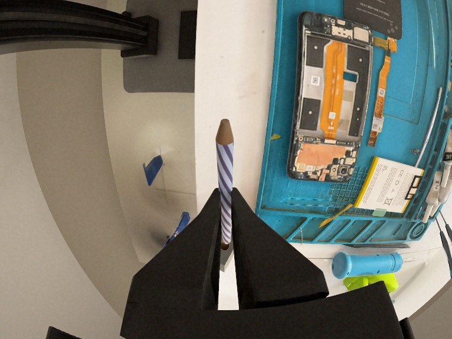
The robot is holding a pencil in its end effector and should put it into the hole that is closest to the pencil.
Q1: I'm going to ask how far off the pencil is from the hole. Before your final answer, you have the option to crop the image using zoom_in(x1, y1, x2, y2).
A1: zoom_in(180, 210, 280, 310)
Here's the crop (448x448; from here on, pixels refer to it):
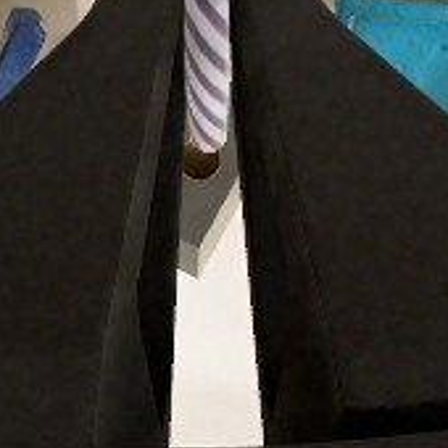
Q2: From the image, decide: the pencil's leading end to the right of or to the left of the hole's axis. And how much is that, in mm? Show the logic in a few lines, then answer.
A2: Leading end at [208, 135], hole at [199, 159]
Gap along the axis ≈ 29.9 mm
Pushed straight in, it lands at [206, 174]
Its miss has a component of 7.6 px to the right
Scale that way ≈ 4.33 px/mm
Offset = 7.6 / 4.33 = 1.8 mm
Final answer: right, 1.8 mm
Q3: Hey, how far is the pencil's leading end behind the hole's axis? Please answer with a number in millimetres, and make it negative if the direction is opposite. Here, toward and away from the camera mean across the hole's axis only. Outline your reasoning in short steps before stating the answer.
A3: Leading end at [208, 135], hole at [199, 159]
Gap along the axis ≈ 29.9 mm
Pushed straight in, it lands at [206, 174]
Its miss has a component of 15.0 px toward the viewer
Scale that way ≈ 4.06 px/mm
Offset = 15.0 / 4.06 = 3.7 mm
Final answer: -3.7
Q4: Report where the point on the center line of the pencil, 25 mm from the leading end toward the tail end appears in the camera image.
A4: [207, 89]
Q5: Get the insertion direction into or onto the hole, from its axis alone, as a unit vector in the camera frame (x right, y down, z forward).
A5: [-0.01, 0.62, 0.78]
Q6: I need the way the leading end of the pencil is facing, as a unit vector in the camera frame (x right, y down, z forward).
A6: [0.01, 0.64, 0.77]
